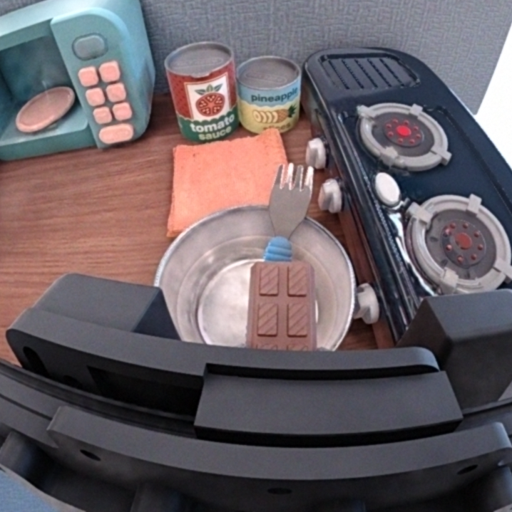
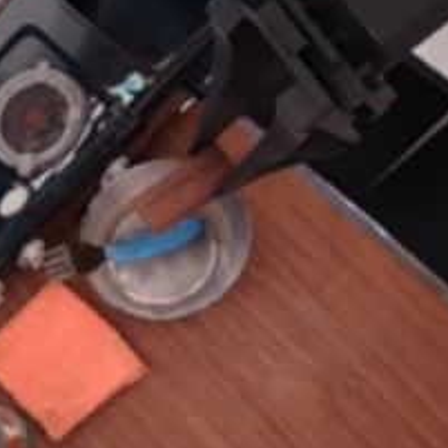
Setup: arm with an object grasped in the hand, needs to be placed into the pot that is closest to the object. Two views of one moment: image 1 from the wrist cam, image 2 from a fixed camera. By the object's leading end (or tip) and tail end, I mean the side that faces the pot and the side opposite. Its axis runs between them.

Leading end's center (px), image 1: (281, 326)
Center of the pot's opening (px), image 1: (252, 285)
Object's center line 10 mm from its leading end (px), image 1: (282, 320)
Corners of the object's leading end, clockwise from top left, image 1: (250, 266), (314, 267), (317, 391), (243, 389)
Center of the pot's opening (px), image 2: (161, 238)
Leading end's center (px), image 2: (184, 191)
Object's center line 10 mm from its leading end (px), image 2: (184, 185)
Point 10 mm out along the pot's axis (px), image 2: (161, 234)
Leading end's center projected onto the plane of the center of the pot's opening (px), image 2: (183, 197)
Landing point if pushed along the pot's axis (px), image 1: (281, 332)

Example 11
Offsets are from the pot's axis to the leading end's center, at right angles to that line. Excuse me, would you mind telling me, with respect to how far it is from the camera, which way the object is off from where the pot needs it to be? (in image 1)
Too near the camera

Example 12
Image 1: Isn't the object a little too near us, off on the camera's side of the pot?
Yes

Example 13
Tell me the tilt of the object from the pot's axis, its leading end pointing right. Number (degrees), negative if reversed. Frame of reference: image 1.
-1

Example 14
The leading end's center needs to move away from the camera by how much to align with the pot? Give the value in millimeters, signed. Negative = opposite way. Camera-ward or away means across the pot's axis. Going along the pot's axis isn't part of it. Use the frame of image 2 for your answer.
-29.9

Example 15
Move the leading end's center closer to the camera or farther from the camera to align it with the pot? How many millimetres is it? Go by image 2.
29.9 mm closer
